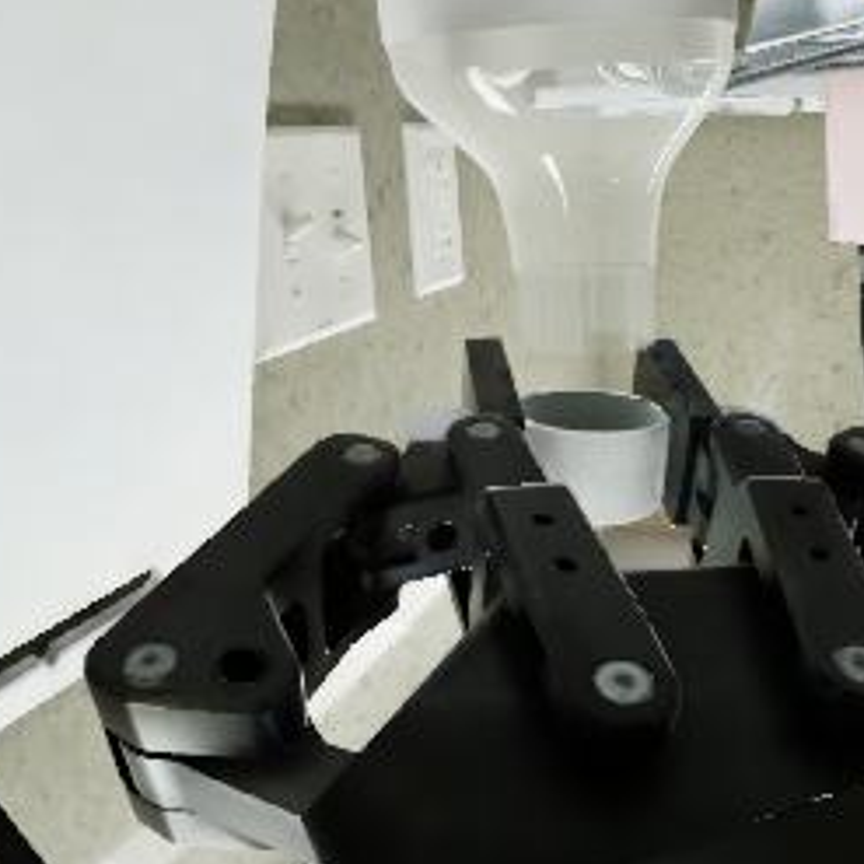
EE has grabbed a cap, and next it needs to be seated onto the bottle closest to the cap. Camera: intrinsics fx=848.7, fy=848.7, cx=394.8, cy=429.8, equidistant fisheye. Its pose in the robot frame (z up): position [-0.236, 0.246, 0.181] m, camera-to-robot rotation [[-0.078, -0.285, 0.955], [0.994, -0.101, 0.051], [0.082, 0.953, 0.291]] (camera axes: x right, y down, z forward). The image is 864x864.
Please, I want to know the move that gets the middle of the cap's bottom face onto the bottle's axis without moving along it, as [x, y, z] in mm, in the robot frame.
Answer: [6.2, 2.0, 0.0]
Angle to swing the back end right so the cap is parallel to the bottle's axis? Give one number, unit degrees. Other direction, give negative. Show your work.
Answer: Leading end at (587, 409)
10 mm back along its center line: (584, 461)
If it were straight, that would be at (588, 461)
The difference has a component of 4.0 px left
At about 5.37 px/mm, that's 4.0 / 5.37 = 0.7 mm
Its back end leans asin(0.7 / 10) = 4° that way, so its leading end points right
Answer: 4
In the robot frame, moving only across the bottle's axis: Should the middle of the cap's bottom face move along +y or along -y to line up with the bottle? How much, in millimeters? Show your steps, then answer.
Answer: Move right ≈ 0.2 mm, along [-0.29, 0.96, 0.00]
Move farther from the camera ≈ 6.5 mm, along [0.96, 0.29, 0.00]
y: 0.2 × 0.96 + 6.5 × 0.29 = 2.1 mm
Answer: +y, 2.1 mm
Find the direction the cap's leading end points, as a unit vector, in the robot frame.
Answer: [-0.02, 0.07, -1.00]
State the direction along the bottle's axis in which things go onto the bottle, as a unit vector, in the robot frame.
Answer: [0.00, 0.00, -1.00]
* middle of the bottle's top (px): (586, 342)
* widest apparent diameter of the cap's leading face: 166 px
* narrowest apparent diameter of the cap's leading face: 47 px
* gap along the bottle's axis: 11.1 mm
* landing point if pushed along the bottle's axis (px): (586, 349)
